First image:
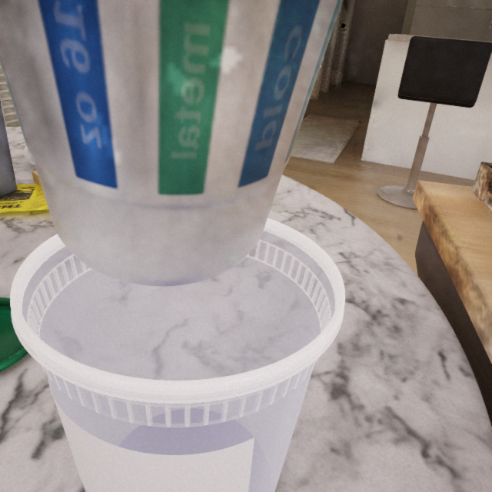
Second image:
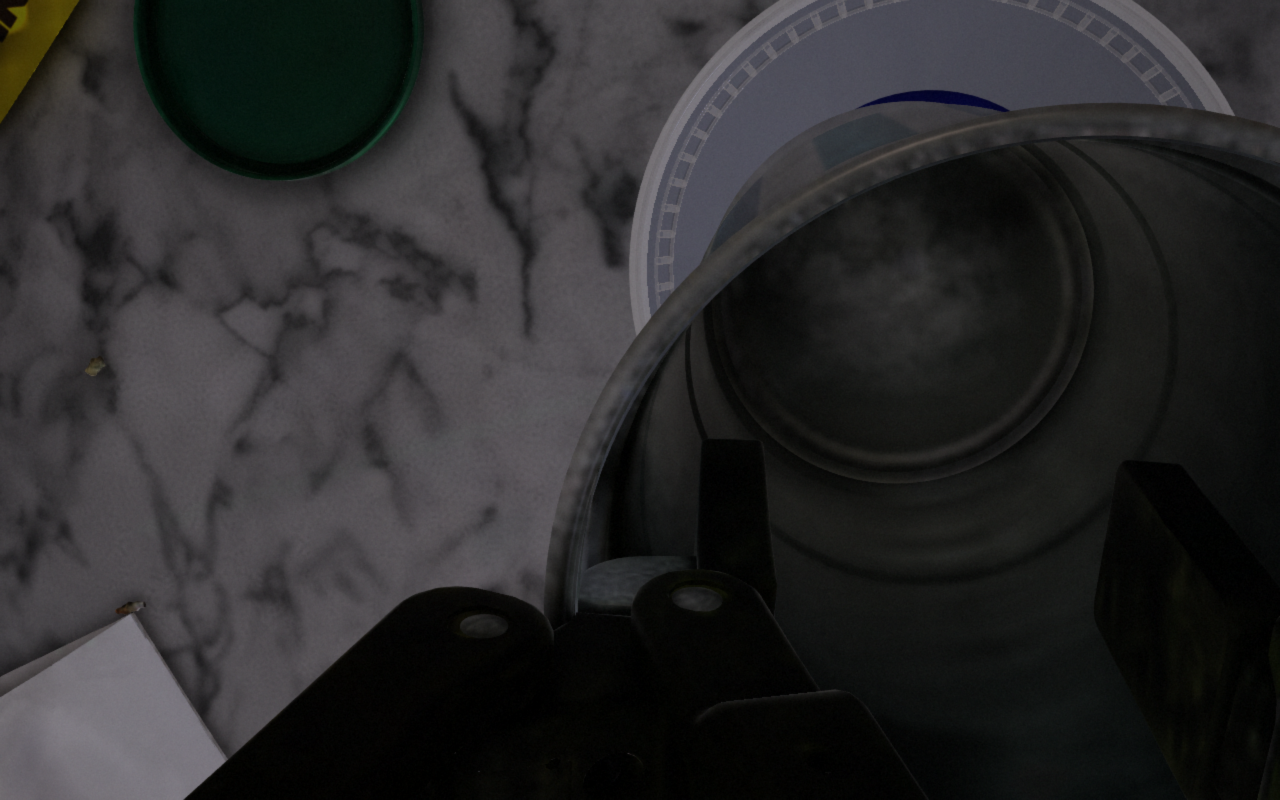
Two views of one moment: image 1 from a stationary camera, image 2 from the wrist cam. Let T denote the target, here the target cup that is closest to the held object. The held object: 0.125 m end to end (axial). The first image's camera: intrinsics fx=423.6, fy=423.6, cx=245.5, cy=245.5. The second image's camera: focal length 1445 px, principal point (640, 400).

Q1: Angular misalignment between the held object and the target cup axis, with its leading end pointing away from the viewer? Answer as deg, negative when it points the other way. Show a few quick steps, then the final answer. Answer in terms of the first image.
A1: If it were straight, the held object would be seen about 65° from end-on
It's seen about 51° from end-on
Its back end leans 65 - 51 = 14° toward the viewer, so its leading end points away from the viewer
=> 14
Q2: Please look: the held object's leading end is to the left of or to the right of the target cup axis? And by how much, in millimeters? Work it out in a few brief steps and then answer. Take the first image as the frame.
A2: Leading end at (164, 217), target cup at (187, 266)
Gap along the axis ≈ 20.5 mm
Pushed straight in, it lands at (165, 268)
Its miss has a component of 22.1 px to the left
Scale that way ≈ 2.77 px/mm
Offset = 22.1 / 2.77 = 8.0 mm
=> 8.0 mm left
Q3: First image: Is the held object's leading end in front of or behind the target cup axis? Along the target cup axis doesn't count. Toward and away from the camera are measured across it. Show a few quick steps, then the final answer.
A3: Leading end at (164, 217), target cup at (187, 266)
Gap along the axis ≈ 20.5 mm
Pushed straight in, it lands at (165, 268)
Its miss has a component of 1.6 px toward the viewer
Scale that way ≈ 1.44 px/mm
Offset = 1.6 / 1.44 = 1.1 mm
=> in front
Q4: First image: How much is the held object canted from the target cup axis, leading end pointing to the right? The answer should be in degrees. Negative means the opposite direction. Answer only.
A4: -2
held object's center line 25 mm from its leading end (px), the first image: (165, 152)
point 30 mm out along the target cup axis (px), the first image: (187, 190)
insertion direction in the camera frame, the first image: [-0.07, 0.88, 0.48]
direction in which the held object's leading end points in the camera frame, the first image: [-0.14, 0.74, 0.66]
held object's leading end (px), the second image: (900, 299)
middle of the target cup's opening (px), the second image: (938, 270)
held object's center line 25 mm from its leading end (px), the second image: (921, 341)
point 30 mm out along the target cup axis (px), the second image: (944, 278)
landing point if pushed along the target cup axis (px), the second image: (899, 292)
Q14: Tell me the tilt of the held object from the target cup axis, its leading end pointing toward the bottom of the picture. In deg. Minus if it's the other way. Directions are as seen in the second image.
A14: -12
